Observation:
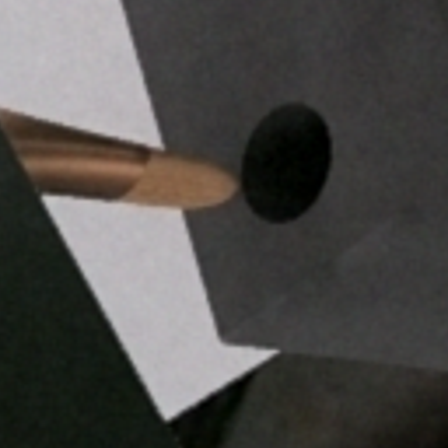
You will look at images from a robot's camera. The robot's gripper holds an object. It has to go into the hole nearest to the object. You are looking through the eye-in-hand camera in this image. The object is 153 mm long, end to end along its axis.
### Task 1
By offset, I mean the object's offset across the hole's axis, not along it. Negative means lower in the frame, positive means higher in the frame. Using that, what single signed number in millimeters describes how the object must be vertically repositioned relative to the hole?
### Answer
+3 mm

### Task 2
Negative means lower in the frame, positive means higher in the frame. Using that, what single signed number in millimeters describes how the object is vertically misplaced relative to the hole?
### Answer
-3 mm

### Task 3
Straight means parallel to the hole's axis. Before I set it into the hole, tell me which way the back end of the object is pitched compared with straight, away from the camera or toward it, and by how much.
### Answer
Away from the camera by 15.0°

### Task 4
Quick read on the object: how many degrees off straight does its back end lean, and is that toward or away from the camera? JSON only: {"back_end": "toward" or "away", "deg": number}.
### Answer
{"back_end": "away", "deg": 15.0}
